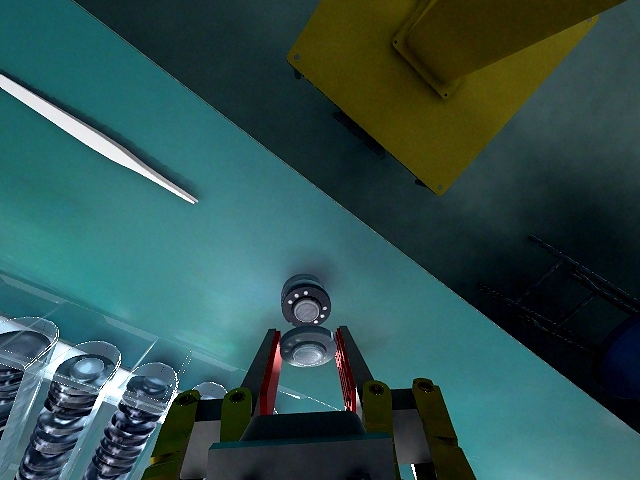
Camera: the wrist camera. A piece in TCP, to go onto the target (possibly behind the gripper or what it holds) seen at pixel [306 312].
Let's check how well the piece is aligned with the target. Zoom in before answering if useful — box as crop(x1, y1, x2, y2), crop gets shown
crop(260, 270, 370, 380)
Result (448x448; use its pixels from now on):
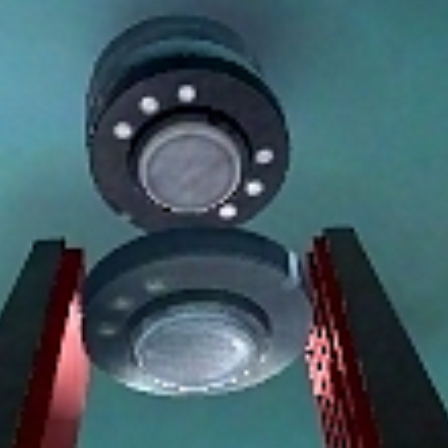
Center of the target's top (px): (190, 172)
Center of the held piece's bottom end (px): (196, 299)
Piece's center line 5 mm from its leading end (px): (197, 328)
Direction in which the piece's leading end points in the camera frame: [-0.07, -0.54, 0.84]
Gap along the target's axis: 23.3 mm
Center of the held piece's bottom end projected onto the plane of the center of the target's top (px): (193, 205)
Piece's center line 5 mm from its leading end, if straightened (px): (197, 322)

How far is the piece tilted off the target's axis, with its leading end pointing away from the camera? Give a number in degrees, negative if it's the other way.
-14

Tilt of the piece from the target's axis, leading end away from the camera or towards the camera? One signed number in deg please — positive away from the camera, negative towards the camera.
-14

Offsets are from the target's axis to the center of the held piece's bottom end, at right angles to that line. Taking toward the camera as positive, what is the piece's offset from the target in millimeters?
-6.8 mm

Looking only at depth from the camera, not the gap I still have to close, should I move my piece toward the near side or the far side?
Toward the near side.
